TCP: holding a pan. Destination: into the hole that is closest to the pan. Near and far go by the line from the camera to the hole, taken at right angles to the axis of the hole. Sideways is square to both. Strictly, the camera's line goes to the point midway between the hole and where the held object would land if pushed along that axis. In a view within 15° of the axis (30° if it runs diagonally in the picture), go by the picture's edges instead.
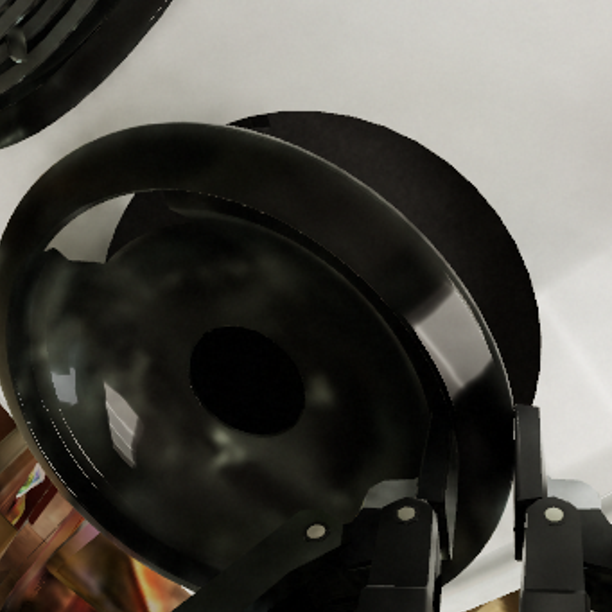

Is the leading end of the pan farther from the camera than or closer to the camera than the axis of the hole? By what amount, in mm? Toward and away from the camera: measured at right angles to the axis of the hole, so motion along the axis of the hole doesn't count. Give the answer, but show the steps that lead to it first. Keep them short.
Leading end at (246, 382), hole at (299, 357)
Gap along the axis ≈ 11.4 mm
Pushed straight in, it lands at (257, 368)
Its miss has a component of 34.8 px farther from the camera
Scale that way ≈ 2.21 px/mm
Offset = 34.8 / 2.21 = 15.7 mm
Answer: Farther, 15.7 mm

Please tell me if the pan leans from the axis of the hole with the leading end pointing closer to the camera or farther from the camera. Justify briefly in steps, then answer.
Leading end at (246, 382)
30 mm back along its center line: (211, 431)
If it were straight, that would be at (213, 425)
The difference has a component of 6.2 px farther from the camera
At about 2.25 px/mm, that's 6.2 / 2.25 = 2.8 mm
Its back end leans asin(2.8 / 30) = 5° that way, so its leading end points closer to the camera
Answer: Closer

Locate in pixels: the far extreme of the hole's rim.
(203, 487)

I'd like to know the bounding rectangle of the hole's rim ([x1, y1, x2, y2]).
[104, 110, 540, 533]

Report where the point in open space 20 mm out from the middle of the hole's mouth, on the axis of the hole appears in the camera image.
(282, 381)
